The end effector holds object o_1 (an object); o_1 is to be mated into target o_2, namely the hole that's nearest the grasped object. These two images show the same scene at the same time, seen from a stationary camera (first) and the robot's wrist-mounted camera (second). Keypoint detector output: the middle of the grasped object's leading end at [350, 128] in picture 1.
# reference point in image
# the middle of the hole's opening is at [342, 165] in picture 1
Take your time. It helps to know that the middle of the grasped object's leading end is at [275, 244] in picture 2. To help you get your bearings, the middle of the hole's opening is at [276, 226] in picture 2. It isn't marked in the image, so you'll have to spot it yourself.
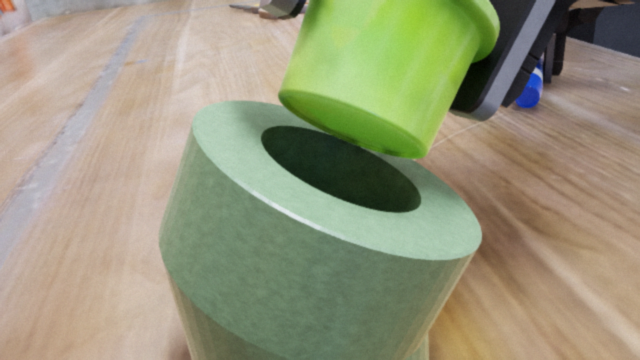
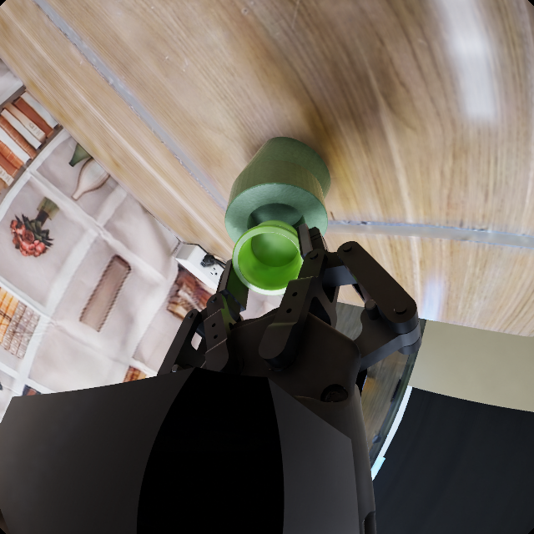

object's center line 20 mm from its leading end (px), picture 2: [272, 254]
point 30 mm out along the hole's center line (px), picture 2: [275, 254]
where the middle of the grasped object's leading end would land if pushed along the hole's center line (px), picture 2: [275, 232]
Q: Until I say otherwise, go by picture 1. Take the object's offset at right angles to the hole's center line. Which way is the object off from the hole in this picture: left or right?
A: left
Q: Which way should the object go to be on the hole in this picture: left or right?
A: right
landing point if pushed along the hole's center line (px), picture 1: [332, 170]
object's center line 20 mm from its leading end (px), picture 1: [379, 56]
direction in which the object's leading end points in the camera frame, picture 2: [0.13, -0.44, 0.89]
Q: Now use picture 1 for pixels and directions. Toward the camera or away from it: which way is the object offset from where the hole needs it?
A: Toward
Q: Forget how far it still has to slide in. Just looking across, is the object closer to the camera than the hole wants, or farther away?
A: closer
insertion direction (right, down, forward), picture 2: [0.03, -0.79, 0.61]
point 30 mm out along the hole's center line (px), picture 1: [387, 62]
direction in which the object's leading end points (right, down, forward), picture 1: [-0.38, 0.92, -0.10]
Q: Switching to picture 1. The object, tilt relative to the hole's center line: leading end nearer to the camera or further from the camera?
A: nearer
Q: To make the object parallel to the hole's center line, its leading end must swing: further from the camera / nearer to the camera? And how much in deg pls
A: 27° further
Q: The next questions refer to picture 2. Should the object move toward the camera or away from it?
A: toward
